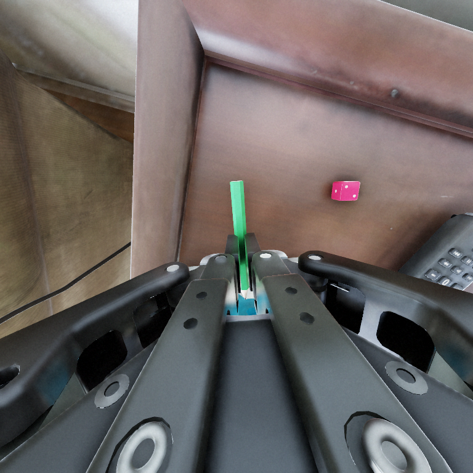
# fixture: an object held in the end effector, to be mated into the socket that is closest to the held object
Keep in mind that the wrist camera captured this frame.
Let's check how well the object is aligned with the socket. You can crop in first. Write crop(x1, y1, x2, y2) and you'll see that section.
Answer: crop(180, 240, 280, 340)
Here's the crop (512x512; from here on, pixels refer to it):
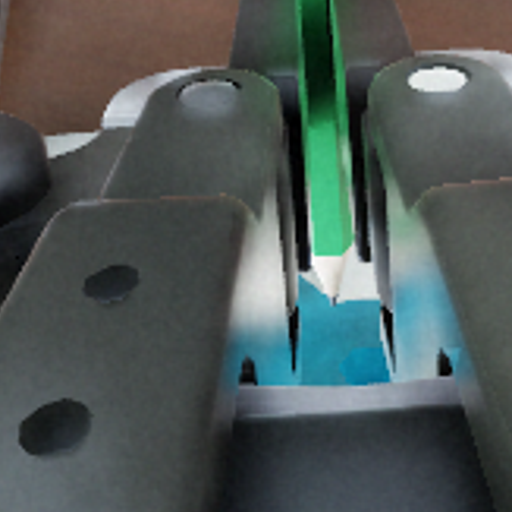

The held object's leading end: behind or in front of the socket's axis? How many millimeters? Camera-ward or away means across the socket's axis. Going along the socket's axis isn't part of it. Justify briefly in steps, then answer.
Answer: Leading end at (333, 306), socket at (368, 367)
Gap along the axis ≈ 7.1 mm
Pushed straight in, it lands at (336, 344)
Its miss has a component of 24.5 px away from the viewer
Scale that way ≈ 4.98 px/mm
Offset = 24.5 / 4.98 = 4.9 mm
=> 4.9 mm behind

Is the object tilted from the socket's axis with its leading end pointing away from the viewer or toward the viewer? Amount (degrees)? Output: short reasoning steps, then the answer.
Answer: Leading end at (333, 306)
30 mm back along its center line: (320, 125)
If it were straight, that would be at (319, 125)
The difference has a component of 0.1 px away from the viewer
At about 3.58 px/mm, that's 0.1 / 3.58 = 0.0 mm
Its tail end leans asin(0.0 / 30) = 0° that way
=> 0°

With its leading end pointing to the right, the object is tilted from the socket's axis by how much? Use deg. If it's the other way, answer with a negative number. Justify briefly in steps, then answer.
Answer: Leading end at (333, 306)
30 mm back along its center line: (320, 125)
If it were straight, that would be at (319, 125)
The difference has a component of 0.9 px to the right
At about 7.3 px/mm, that's 0.9 / 7.3 = 0.1 mm
Its tail end leans asin(0.1 / 30) = 0° that way
=> 0

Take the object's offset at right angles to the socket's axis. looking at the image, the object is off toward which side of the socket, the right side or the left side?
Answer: the left side
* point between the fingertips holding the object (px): (319, 39)
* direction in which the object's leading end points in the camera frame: [0.08, 0.94, 0.33]
